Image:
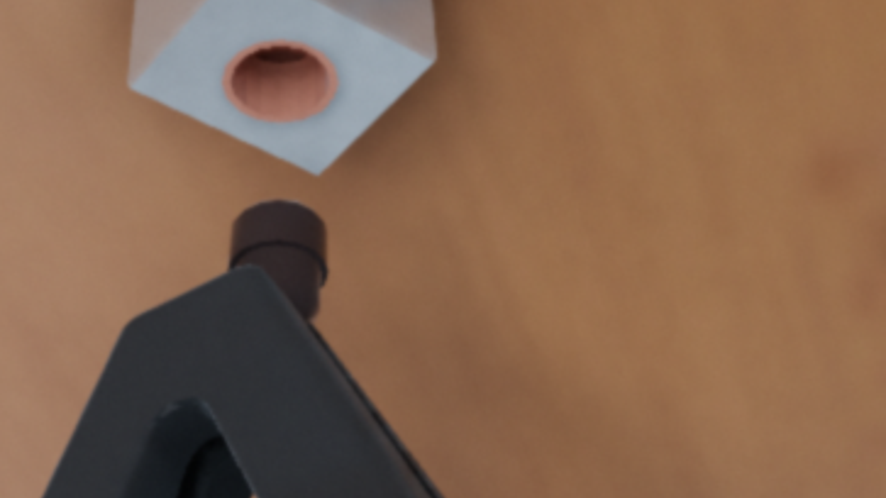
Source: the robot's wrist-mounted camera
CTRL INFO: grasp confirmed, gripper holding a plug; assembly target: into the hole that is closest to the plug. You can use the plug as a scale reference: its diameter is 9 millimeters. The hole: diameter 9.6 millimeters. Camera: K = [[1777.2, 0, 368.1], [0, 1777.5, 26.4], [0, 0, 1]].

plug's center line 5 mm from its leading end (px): x=278, y=267
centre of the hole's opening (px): x=280, y=82
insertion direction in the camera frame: [-0.03, -0.68, 0.74]
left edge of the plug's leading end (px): x=229, y=224
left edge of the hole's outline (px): x=230, y=81
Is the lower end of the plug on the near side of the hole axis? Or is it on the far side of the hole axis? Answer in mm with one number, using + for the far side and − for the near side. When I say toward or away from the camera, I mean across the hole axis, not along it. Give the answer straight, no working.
+3
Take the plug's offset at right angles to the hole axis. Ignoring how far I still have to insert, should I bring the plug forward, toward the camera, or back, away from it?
I should bring it forward.
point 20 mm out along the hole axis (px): x=279, y=236
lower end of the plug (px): x=279, y=225
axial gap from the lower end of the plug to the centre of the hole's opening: 16 mm
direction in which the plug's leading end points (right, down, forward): [-0.02, -0.69, 0.73]
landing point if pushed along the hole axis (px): x=279, y=100
